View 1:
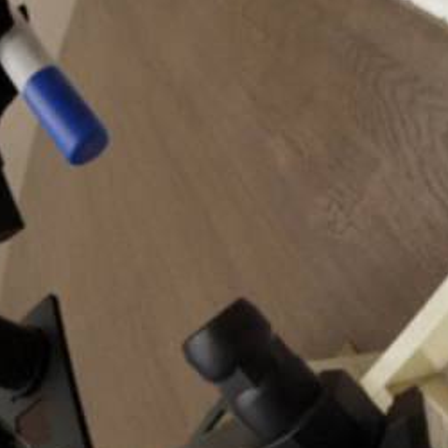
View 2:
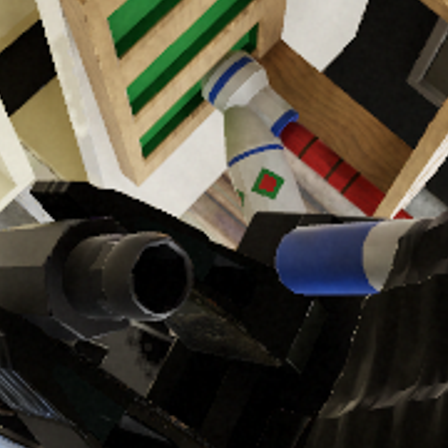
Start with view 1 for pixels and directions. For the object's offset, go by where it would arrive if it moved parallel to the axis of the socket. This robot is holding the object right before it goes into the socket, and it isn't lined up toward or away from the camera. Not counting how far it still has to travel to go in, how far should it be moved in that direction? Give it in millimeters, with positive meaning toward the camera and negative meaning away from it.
+2 mm

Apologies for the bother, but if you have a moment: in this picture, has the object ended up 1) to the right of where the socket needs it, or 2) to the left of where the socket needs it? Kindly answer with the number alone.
1

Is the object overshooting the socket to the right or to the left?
right

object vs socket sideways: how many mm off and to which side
2 mm, right
